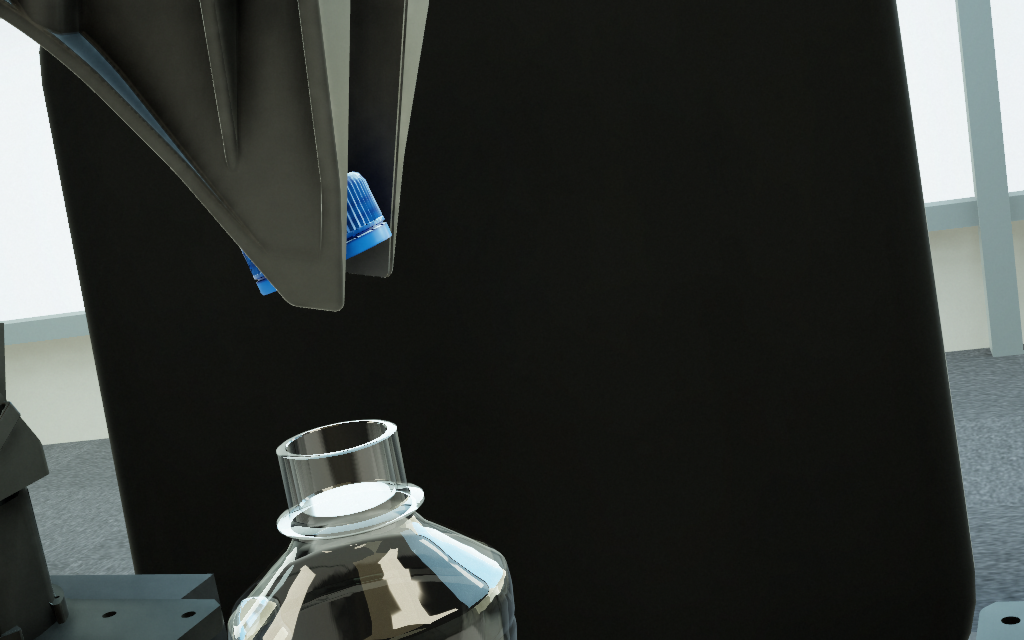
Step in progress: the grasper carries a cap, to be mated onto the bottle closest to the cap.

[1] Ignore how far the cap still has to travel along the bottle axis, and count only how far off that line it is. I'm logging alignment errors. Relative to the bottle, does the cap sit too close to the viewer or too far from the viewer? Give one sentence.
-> It sits too far from the viewer.

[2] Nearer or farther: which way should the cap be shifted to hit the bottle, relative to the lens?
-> Nearer

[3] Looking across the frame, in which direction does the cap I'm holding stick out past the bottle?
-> To the right.

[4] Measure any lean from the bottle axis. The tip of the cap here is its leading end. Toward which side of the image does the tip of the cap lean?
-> Right

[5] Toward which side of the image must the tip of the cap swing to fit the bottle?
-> Left

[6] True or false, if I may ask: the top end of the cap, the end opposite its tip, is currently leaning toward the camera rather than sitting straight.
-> False

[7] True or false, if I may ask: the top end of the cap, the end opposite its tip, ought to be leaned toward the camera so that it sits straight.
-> True

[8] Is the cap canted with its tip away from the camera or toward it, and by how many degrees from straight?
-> Tip toward the camera, 6.2°
